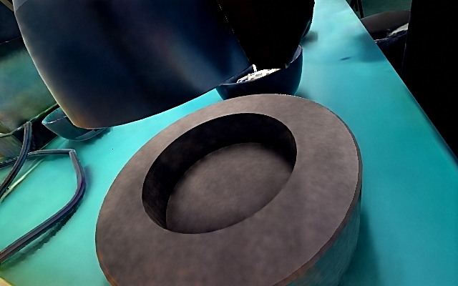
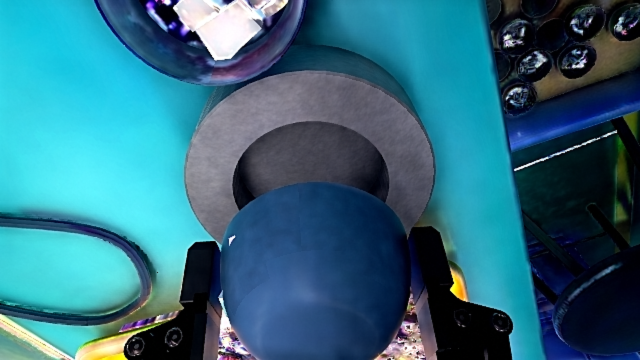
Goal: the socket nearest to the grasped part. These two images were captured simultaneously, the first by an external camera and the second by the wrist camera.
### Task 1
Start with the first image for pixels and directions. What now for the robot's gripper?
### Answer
Move the grasped part 1.1 mm to the left. Then slide it straight in.
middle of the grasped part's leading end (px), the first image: (173, 68)
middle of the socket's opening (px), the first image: (214, 158)
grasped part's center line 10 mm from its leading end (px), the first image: (157, 34)
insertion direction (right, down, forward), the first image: [0.32, 0.75, 0.58]
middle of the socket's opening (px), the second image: (311, 190)
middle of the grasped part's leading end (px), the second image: (315, 256)
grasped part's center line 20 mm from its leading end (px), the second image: (317, 305)
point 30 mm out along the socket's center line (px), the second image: (314, 242)
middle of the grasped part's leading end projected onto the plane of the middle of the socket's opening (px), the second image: (311, 188)
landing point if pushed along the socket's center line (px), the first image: (216, 156)
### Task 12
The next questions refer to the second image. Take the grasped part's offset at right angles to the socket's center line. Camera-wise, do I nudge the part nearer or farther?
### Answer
farther
